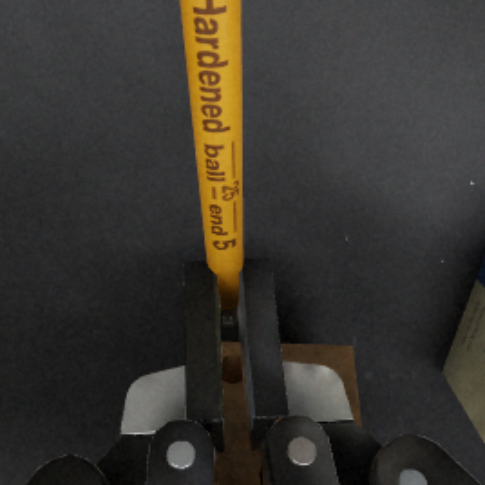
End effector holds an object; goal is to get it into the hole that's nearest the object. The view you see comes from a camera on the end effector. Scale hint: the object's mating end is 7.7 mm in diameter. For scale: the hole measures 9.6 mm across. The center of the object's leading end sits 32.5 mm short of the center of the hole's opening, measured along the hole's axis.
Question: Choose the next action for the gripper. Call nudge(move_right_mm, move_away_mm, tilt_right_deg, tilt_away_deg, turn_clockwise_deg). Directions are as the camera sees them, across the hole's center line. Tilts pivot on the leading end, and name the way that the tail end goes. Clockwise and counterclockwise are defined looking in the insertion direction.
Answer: nudge(2.0, 2.0, 3, 1, 0)
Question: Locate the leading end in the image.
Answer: [228, 320]
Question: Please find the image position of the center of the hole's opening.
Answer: [232, 369]
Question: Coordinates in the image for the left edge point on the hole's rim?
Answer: [216, 367]
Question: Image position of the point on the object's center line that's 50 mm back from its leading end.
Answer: [219, 178]
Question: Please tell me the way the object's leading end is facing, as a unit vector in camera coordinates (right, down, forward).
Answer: [0.04, 0.54, 0.84]
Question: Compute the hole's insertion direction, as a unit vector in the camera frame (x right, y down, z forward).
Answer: [-0.01, 0.54, 0.84]
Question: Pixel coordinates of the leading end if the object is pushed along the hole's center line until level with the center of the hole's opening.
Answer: [225, 374]
